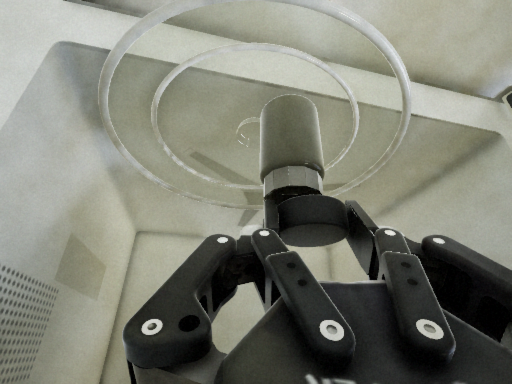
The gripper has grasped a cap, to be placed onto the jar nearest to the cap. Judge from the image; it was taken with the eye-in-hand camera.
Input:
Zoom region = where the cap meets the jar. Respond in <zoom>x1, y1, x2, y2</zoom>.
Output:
<zoom>220, 110, 390, 280</zoom>
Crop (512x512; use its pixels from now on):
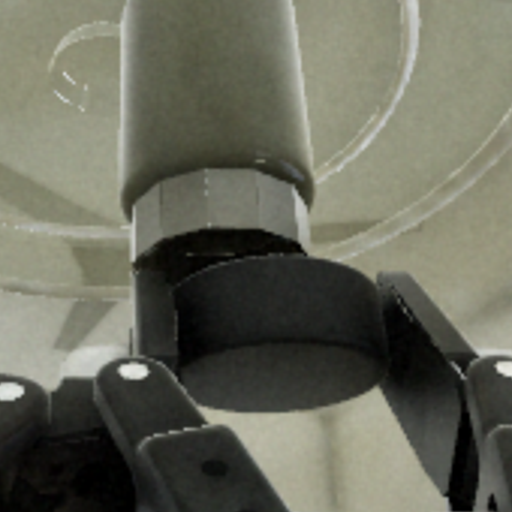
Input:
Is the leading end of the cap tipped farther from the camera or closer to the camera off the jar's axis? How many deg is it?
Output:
1° closer
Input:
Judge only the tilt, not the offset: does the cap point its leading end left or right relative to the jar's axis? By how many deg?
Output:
0°
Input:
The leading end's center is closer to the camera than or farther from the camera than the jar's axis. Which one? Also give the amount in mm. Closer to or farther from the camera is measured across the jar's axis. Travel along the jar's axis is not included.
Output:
1.8 mm farther
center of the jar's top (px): (220, 272)
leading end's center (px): (268, 301)
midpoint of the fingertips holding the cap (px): (265, 320)
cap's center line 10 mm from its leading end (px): (272, 347)
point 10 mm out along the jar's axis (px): (223, 316)
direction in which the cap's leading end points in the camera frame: [0.01, -0.88, 0.48]
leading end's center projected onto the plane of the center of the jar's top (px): (265, 273)
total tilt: 1°
